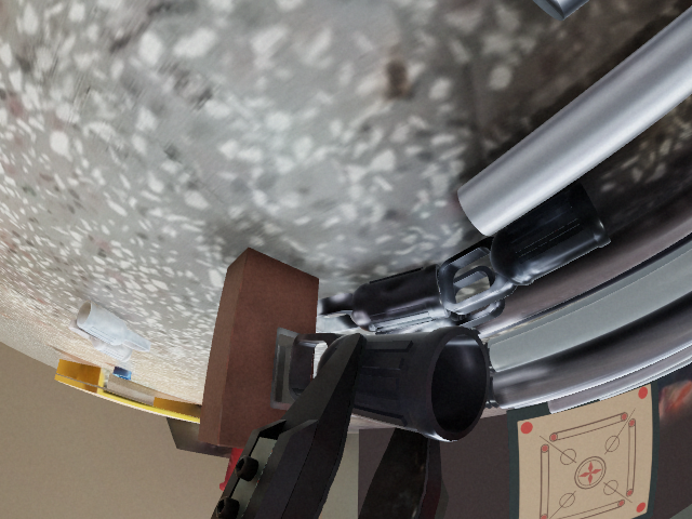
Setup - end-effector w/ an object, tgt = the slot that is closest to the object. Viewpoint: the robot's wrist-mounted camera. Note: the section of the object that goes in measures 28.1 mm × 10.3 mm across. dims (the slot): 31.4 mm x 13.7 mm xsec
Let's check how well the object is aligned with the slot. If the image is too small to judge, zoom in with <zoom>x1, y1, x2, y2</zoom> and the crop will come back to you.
<zoom>210, 190, 520, 500</zoom>
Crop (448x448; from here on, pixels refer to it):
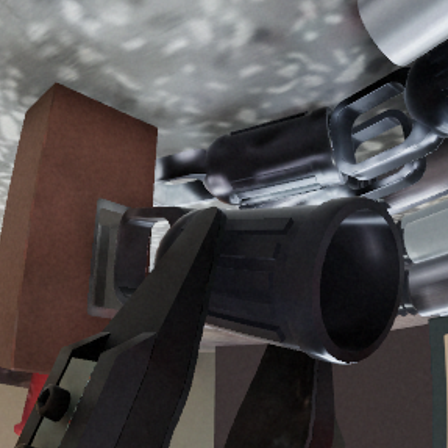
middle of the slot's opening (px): (114, 259)
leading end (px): (128, 255)
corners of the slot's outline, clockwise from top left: (100, 207), (135, 217), (129, 311), (91, 305)
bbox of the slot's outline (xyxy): [91, 207, 135, 311]
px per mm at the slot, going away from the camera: 2.6
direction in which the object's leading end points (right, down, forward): [-0.59, 0.20, 0.78]
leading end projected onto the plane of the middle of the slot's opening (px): (115, 258)
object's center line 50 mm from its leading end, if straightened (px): (255, 218)

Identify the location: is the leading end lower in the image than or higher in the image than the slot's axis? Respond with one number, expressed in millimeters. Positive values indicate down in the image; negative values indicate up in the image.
-0.2

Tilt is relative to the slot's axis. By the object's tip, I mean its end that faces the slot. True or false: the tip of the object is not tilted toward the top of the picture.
False

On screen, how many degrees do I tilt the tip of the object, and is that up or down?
12°, down

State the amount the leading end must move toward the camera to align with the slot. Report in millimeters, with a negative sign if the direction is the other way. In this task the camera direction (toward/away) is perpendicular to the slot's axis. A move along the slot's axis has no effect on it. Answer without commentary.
+0.4

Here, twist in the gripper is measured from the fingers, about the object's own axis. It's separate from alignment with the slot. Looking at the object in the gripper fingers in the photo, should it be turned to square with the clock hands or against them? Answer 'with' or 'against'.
with

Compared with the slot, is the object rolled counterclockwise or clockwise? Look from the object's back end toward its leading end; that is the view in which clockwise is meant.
counterclockwise

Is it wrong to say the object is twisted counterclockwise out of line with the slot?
No

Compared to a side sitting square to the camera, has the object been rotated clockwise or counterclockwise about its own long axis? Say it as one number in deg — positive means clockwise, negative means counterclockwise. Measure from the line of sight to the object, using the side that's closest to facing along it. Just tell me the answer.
-6

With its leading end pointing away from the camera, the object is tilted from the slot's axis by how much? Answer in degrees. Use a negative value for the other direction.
+10
